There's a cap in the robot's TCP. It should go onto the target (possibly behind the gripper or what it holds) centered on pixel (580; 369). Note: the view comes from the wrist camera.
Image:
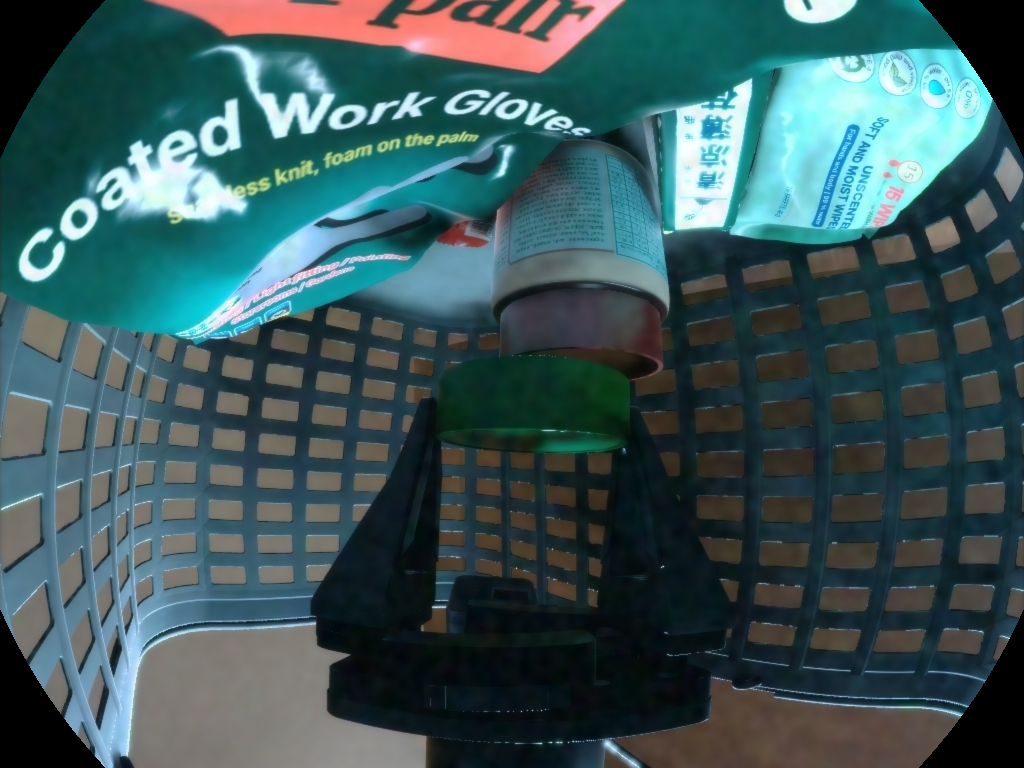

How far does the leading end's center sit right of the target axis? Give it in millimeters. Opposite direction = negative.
-16.7
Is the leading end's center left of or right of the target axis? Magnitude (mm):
Left, 16.7 mm
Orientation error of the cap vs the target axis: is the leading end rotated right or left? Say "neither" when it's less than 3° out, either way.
neither
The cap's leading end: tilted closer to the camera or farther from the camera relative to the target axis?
Farther
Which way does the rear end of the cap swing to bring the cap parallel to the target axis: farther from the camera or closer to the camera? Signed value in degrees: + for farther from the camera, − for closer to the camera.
+5
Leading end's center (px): (533, 386)
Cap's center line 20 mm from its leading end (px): (532, 443)
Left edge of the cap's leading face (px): (442, 385)
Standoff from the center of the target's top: 6.7 mm
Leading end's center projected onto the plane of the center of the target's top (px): (534, 368)
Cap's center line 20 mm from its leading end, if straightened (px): (532, 443)
